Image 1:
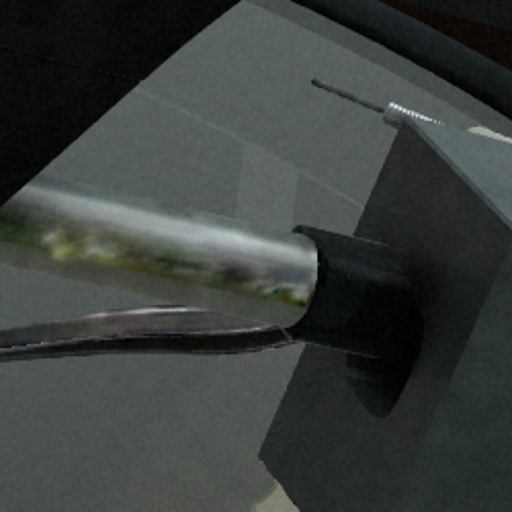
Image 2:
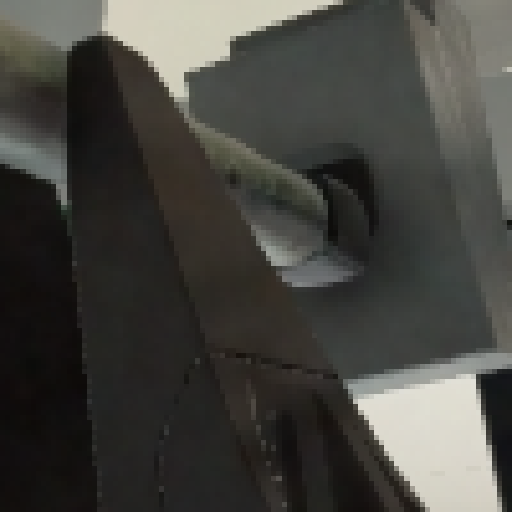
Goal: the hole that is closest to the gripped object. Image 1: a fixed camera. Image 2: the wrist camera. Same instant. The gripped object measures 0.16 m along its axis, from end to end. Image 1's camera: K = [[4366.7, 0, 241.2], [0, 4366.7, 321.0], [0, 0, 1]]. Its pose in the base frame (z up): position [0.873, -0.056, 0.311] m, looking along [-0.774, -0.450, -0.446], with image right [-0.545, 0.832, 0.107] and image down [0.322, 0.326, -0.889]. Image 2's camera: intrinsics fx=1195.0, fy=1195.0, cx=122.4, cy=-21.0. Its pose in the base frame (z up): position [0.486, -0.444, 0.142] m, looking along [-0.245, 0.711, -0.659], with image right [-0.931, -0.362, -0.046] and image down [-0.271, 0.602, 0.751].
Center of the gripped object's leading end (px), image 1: [386, 302]
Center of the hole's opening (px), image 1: [384, 348]
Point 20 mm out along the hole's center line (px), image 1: [258, 317]
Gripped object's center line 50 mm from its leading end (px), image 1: [58, 227]
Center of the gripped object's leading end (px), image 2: [324, 238]
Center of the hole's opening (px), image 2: [318, 200]
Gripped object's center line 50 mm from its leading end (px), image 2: [158, 162]
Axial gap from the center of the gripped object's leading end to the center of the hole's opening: 2.4 mm
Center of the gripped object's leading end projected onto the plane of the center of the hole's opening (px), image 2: [330, 240]
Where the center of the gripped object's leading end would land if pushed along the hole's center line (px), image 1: [401, 306]
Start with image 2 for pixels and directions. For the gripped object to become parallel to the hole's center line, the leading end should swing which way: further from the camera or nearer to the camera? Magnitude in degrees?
Further, 1°
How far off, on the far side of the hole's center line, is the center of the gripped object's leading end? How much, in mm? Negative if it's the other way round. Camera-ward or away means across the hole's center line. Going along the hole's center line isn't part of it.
-4.1
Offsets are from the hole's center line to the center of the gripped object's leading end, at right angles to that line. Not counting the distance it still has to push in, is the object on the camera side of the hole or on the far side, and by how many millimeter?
On the camera side, 4.1 mm.
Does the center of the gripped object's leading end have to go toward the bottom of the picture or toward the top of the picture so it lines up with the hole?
Up
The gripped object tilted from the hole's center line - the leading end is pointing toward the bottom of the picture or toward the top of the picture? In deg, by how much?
Down, 1°
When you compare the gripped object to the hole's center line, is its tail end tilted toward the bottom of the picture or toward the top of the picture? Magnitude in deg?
Up, 1°
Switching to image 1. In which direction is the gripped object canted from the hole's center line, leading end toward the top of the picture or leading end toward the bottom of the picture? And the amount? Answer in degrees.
Up, 1°
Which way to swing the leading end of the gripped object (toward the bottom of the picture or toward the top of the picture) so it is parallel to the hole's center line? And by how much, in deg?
Down, 1°
